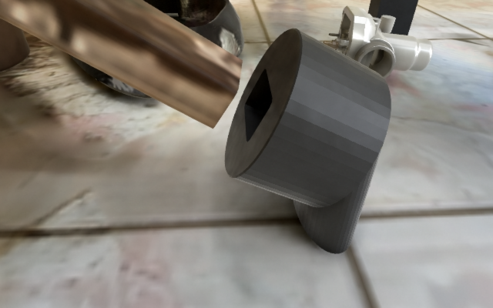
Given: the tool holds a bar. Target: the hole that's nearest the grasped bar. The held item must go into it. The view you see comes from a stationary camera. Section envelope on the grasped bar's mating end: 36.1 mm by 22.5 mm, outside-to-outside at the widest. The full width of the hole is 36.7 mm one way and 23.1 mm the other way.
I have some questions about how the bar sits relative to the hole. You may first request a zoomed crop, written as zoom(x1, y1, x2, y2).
zoom(30, 0, 300, 270)
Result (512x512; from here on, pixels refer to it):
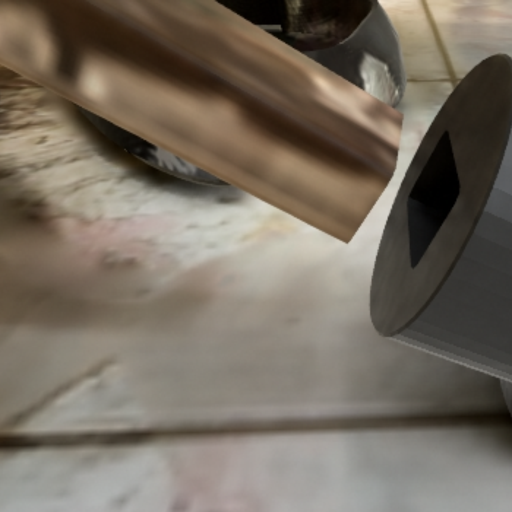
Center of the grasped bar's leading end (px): [376, 175]
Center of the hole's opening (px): [430, 195]
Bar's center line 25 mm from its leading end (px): [281, 120]
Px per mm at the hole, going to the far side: 1.1
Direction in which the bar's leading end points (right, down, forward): [0.85, 0.44, 0.29]
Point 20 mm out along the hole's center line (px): [354, 162]
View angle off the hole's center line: 75°
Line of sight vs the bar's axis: 81°
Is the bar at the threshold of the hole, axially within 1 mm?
No
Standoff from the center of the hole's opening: 13.6 mm
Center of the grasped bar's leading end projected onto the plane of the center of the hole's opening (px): [427, 197]
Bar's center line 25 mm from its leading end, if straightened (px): [276, 131]
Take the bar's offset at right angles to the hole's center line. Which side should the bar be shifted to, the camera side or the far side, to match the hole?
The camera side, 2.0 mm.
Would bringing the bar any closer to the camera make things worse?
No
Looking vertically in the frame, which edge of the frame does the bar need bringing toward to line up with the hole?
The top edge
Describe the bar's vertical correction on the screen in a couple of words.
Move it up
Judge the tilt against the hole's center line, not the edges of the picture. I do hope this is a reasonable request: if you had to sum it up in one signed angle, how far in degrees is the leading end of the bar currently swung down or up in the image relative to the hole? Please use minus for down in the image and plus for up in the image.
-6°
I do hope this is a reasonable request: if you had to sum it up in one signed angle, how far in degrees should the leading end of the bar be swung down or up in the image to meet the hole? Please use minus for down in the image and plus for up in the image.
+6°
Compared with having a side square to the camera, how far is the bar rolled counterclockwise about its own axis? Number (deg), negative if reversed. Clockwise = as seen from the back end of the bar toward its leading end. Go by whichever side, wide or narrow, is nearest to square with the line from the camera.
-25
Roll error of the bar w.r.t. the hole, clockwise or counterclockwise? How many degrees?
2° clockwise
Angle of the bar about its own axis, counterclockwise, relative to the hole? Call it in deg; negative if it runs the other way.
-2
